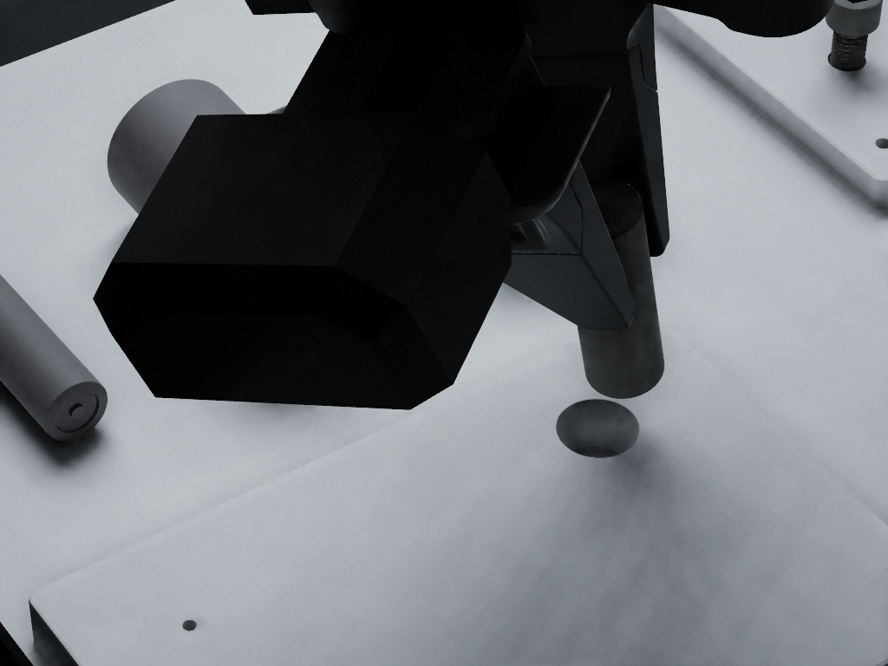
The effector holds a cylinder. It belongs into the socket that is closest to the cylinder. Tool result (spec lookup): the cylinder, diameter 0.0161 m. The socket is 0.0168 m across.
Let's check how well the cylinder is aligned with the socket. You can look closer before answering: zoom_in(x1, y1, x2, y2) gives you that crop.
zoom_in(480, 330, 710, 560)
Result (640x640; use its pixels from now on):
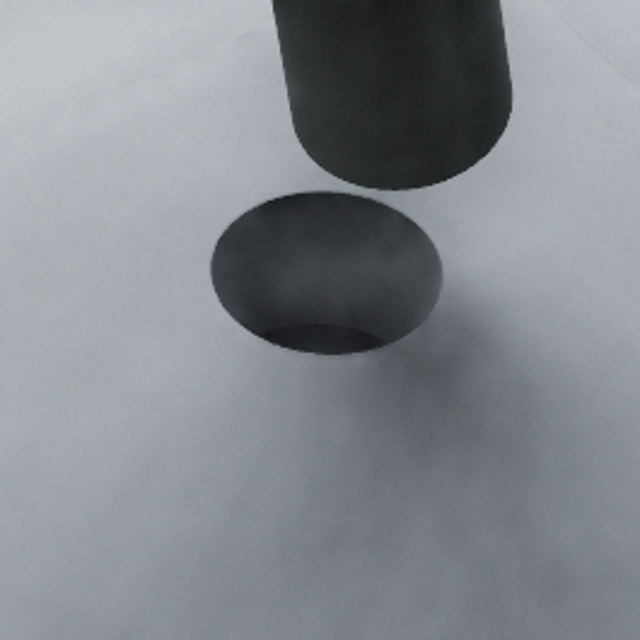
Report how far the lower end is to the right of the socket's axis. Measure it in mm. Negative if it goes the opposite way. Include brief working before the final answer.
Lower end at (402, 107), socket at (327, 271)
Gap along the axis ≈ 12.2 mm
Pushed straight in, it lands at (394, 227)
Its miss has a component of 64.3 px right
Scale that way ≈ 13.67 px/mm
Offset = 64.3 / 13.67 = 4.7 mm
Answer: 4.7
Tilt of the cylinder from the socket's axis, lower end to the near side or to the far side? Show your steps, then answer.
If it were straight, the cylinder would be seen about 47° from end-on
It's seen about 39° from end-on
Its back end leans 47 - 39 = 8° to the near side, so its lower end points to the far side
Answer: far side
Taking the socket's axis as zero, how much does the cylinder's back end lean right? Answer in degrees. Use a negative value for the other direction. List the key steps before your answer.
Lower end at (402, 107)
10 mm back along its center line: (389, 20)
If it were straight, that would be at (409, 5)
The difference has a component of 19.4 px left
At about 13.99 px/mm, that's 19.4 / 13.99 = 1.4 mm
Its back end leans asin(1.4 / 10) = 8° that way, so its lower end points right
Answer: -8
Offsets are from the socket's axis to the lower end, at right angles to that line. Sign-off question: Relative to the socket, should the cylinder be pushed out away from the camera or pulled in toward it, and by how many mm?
In toward the camera, 5.0 mm
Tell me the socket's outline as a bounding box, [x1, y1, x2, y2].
[211, 191, 442, 352]
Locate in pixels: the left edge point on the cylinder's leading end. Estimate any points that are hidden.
(292, 109)
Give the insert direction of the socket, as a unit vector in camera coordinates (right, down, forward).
[-0.01, 0.74, 0.68]
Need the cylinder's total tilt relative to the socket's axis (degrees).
12 deg
